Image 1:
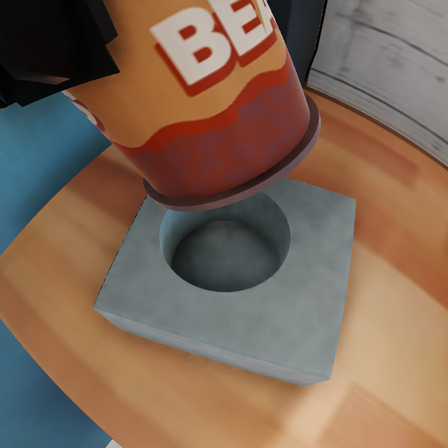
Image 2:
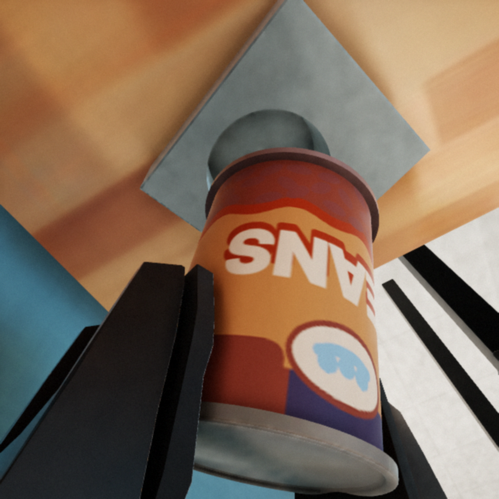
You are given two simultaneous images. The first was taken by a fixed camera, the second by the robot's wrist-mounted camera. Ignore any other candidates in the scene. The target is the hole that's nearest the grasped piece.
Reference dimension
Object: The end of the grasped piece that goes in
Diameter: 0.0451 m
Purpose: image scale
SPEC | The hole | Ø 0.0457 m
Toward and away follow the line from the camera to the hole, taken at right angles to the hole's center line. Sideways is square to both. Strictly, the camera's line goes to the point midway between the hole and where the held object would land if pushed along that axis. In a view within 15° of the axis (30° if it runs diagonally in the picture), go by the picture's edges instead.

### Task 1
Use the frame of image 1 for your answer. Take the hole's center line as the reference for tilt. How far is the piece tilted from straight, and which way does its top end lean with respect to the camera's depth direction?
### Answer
5 degrees, top end away from the camera

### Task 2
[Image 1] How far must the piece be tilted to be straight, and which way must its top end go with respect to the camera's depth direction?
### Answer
5 degrees, top end toward the camera

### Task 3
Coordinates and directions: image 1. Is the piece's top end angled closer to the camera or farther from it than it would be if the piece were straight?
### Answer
It's angled farther from the camera.

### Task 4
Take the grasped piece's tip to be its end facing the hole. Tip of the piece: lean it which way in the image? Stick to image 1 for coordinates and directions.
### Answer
Left

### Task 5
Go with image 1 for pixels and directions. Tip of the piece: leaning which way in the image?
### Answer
Right
